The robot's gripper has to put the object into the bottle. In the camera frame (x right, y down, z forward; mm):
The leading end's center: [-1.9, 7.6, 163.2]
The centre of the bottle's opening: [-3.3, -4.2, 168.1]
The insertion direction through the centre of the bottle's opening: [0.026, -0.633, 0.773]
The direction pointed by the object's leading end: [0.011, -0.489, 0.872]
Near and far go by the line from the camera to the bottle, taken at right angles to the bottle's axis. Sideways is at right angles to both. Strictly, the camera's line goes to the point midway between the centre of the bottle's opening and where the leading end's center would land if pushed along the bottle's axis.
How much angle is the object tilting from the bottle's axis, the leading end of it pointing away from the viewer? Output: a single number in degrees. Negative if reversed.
10
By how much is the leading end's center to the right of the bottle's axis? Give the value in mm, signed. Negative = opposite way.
2.1
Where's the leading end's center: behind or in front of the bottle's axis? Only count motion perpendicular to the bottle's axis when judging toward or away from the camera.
behind
